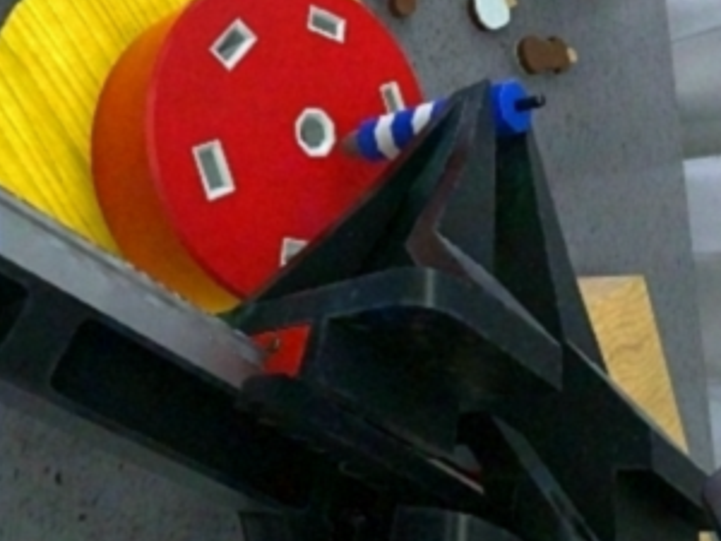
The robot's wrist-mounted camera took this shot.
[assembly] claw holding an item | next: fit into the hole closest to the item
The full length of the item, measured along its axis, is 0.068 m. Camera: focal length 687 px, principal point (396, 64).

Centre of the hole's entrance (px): (315, 132)
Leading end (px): (346, 147)
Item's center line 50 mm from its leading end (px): (480, 115)
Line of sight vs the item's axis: 42°
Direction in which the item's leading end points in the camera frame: [-0.70, 0.24, 0.68]
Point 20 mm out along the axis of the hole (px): (359, 119)
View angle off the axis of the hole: 39°
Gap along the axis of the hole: 9 mm
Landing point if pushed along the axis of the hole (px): (328, 152)
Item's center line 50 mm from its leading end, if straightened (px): (479, 114)
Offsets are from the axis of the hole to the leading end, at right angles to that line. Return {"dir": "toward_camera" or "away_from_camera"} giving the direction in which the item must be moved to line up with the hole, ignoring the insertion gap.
{"dir": "toward_camera"}
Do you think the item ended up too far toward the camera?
No
